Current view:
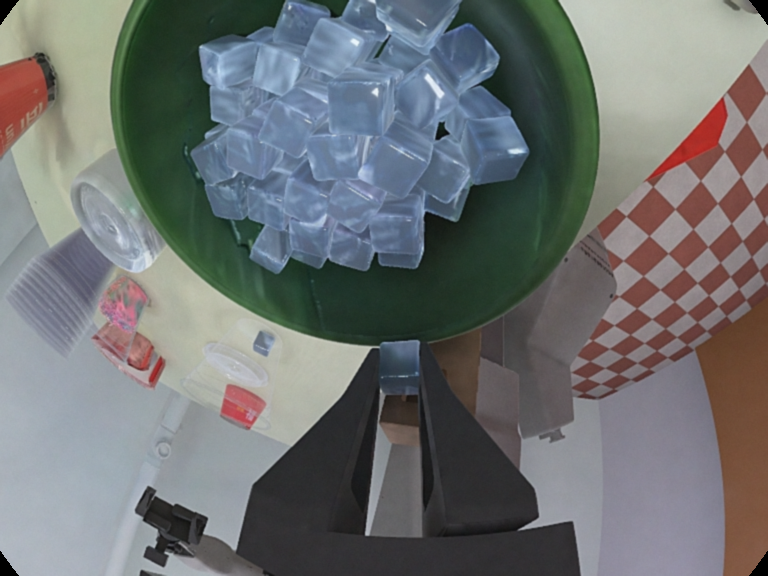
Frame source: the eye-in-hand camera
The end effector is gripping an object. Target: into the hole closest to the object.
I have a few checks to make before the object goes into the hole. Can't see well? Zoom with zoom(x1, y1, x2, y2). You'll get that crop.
zoom(350, 300, 500, 450)
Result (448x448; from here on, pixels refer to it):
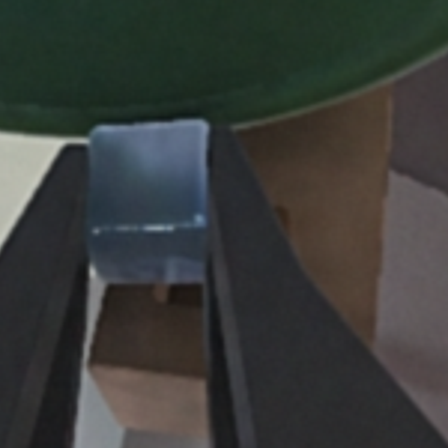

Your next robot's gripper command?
Roll the object 9 deg clockwise, as seen from its back end. Shift the object 8.4 mm right and 1.1 mm closer to the camera. Then guide it straight in.

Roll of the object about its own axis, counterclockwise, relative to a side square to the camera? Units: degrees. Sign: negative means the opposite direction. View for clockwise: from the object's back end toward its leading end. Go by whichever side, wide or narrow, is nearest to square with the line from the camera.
-18
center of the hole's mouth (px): (224, 254)
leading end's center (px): (163, 232)
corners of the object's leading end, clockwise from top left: (106, 183), (225, 177), (225, 284), (98, 288)
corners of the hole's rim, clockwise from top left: (174, 195), (294, 206), (278, 316), (151, 301)
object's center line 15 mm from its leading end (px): (147, 183)
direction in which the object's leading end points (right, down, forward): [0.20, 0.67, 0.72]
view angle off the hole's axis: 27 deg
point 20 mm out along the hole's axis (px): (215, 190)
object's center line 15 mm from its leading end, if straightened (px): (150, 181)
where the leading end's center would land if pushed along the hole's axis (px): (170, 258)
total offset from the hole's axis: 8.4 mm
